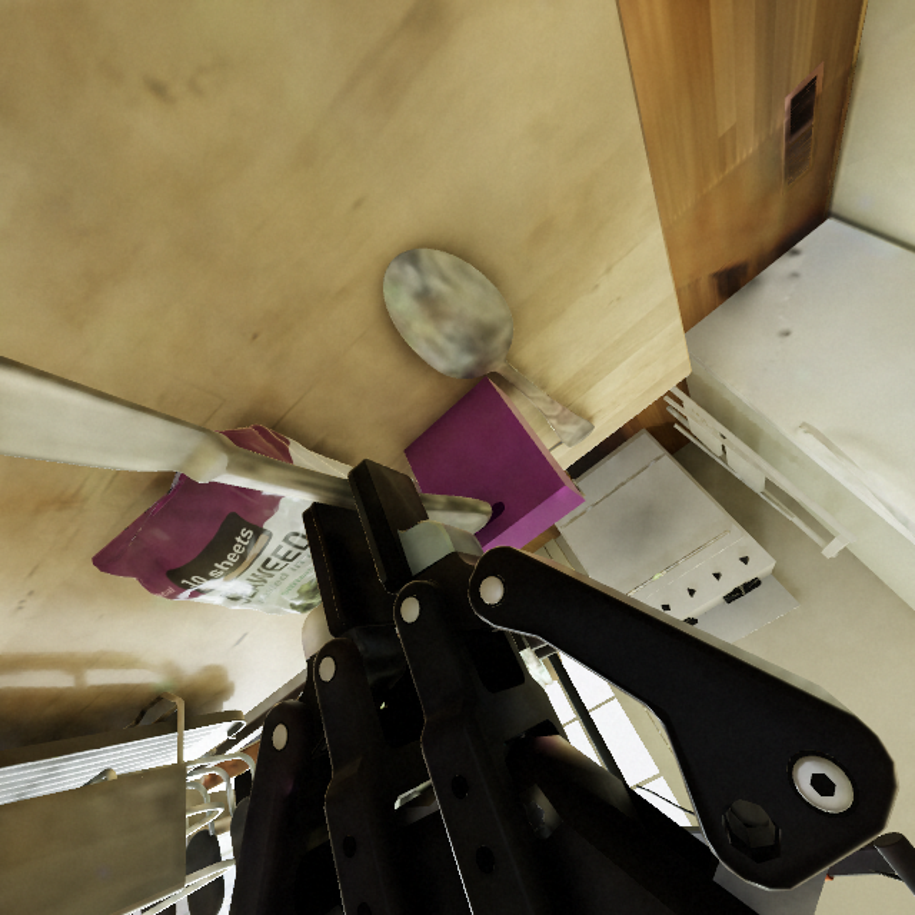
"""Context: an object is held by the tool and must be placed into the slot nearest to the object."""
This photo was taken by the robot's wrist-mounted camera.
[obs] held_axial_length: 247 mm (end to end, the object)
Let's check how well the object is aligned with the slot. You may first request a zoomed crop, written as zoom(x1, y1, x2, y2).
zoom(410, 440, 560, 590)
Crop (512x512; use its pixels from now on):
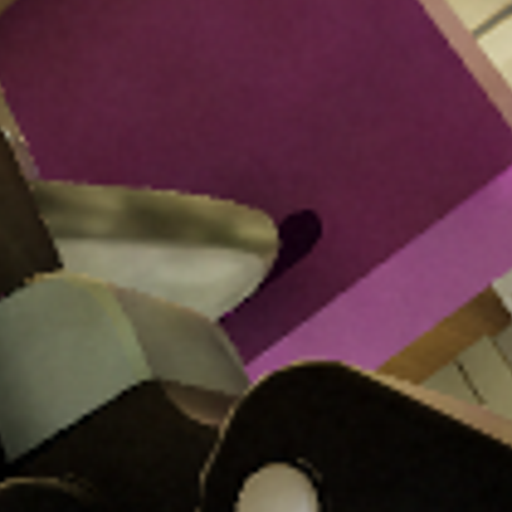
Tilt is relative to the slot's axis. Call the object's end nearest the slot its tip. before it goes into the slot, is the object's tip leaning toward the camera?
no
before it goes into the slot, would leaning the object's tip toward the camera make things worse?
no
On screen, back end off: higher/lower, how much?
Lower, 3.2°
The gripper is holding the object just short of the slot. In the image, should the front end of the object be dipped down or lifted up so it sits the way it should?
down
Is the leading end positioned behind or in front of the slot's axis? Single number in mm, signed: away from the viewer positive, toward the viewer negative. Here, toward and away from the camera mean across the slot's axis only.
-0.7
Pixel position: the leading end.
(236, 291)
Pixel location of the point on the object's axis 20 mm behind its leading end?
(154, 271)
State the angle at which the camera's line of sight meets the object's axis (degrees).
29.8
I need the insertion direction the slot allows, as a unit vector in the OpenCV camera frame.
[0.56, 0.31, 0.77]
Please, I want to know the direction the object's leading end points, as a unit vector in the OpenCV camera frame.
[0.53, 0.25, 0.81]
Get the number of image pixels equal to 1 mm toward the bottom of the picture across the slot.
7.6
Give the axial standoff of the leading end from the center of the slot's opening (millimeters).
1.4
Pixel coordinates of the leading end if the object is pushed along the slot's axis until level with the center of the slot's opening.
(241, 293)
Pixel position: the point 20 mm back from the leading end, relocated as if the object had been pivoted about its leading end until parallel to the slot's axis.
(150, 260)
